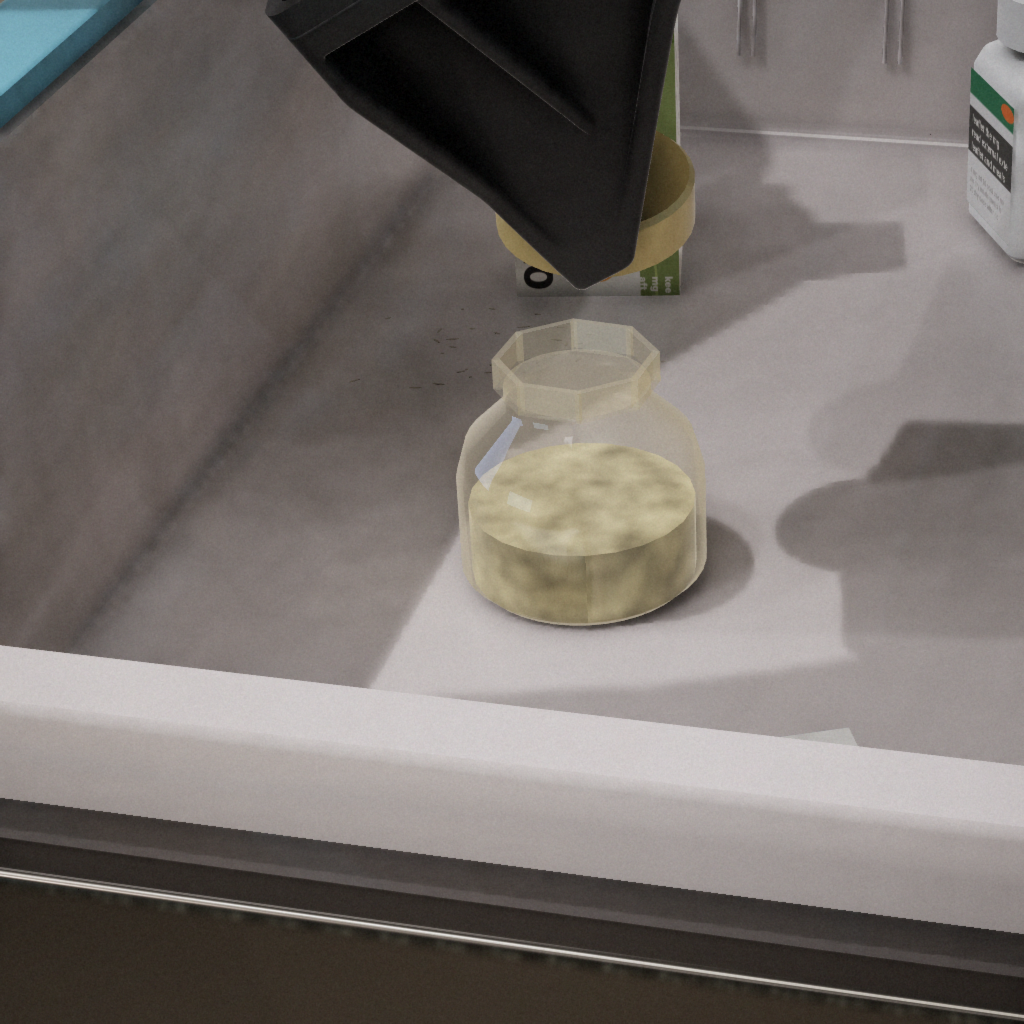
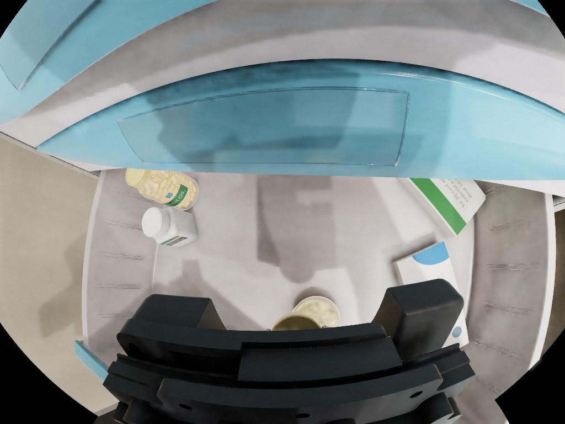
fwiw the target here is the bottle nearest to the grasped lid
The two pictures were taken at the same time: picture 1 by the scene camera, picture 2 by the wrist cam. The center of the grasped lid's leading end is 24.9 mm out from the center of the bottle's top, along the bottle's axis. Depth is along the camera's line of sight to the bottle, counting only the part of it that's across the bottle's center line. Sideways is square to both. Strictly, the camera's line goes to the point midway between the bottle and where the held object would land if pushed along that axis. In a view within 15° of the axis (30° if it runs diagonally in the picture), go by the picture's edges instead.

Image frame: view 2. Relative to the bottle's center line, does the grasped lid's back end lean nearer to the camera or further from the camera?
nearer
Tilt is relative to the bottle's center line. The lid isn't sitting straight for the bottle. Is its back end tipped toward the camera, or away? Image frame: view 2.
Toward
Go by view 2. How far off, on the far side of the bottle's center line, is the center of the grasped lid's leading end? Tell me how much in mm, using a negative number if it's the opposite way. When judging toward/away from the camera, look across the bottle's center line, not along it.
-0.2
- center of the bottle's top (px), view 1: (575, 355)
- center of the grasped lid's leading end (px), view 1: (595, 217)
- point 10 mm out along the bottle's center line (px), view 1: (573, 307)
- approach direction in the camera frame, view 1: [0.05, 0.86, 0.50]
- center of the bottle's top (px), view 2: (311, 331)
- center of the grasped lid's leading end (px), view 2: (296, 336)
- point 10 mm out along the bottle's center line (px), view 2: (309, 335)
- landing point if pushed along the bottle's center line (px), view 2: (301, 326)
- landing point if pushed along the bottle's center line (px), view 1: (600, 337)
